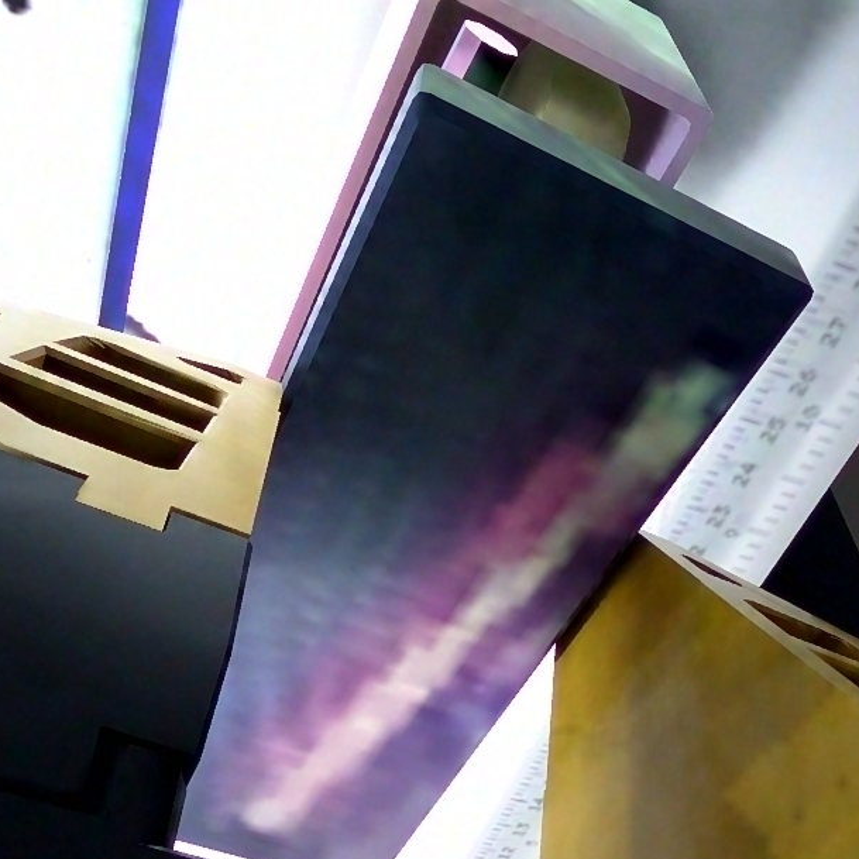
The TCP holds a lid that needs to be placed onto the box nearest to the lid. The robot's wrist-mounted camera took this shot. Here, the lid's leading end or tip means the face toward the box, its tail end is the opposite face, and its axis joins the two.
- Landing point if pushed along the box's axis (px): (399, 420)
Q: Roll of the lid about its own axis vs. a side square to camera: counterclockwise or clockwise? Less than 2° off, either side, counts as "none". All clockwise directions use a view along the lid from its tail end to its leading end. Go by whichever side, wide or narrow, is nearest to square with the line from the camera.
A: Clockwise
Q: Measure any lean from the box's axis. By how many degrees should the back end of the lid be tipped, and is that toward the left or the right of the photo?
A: 2°, toward the right.
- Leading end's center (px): (392, 560)
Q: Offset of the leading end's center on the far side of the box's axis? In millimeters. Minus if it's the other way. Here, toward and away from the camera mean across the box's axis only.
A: +2.8
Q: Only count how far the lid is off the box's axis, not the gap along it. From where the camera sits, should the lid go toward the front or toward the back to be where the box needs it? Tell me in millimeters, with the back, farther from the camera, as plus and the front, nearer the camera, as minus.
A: -2.8 mm
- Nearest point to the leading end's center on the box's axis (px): (396, 540)
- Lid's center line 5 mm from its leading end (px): (389, 591)
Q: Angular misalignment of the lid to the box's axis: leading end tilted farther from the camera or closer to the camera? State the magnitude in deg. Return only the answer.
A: 1° farther
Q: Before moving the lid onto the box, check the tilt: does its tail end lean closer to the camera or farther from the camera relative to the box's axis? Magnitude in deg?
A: 1° closer
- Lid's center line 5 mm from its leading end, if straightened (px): (391, 591)
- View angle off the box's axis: 33°
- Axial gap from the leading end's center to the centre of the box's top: 26.9 mm
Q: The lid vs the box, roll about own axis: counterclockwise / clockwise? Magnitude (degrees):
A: 1° clockwise
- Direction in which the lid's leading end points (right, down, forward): [-0.02, -0.64, 0.77]
